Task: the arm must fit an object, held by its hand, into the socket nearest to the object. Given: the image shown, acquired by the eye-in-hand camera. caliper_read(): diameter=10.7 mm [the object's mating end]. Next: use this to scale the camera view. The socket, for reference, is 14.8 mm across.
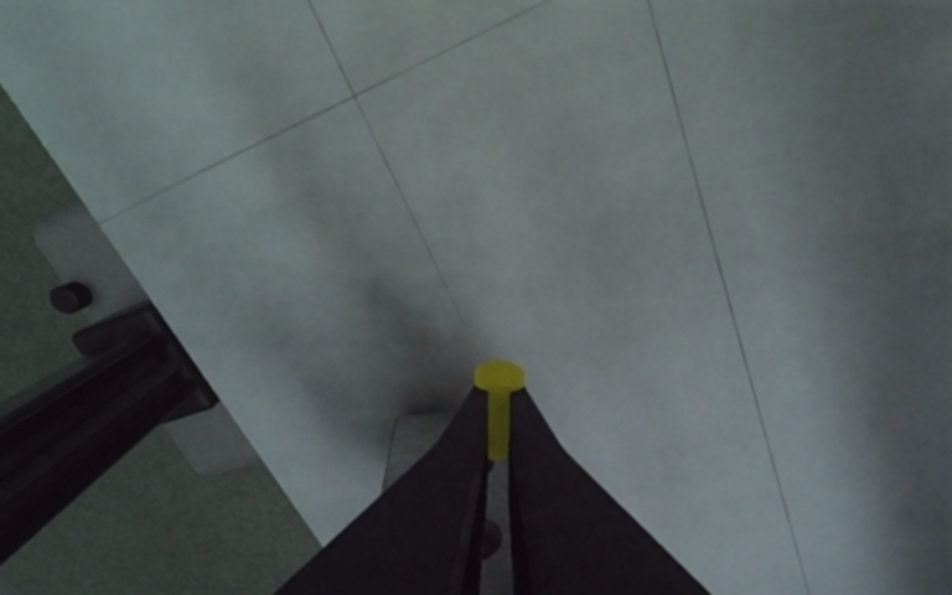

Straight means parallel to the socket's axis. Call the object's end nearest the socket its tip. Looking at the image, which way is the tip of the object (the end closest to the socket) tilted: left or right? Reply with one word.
left

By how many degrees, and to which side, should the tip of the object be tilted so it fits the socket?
6° to the right

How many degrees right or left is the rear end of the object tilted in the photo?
6° right.

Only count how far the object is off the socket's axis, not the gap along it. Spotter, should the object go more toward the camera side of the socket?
No

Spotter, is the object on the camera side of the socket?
Yes

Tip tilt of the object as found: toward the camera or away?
As found, the tip is tilted 3° away from the camera.

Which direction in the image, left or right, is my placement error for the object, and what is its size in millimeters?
Right, 6.8 mm

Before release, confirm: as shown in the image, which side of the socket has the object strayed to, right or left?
Right

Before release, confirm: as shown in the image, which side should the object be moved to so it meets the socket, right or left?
Left
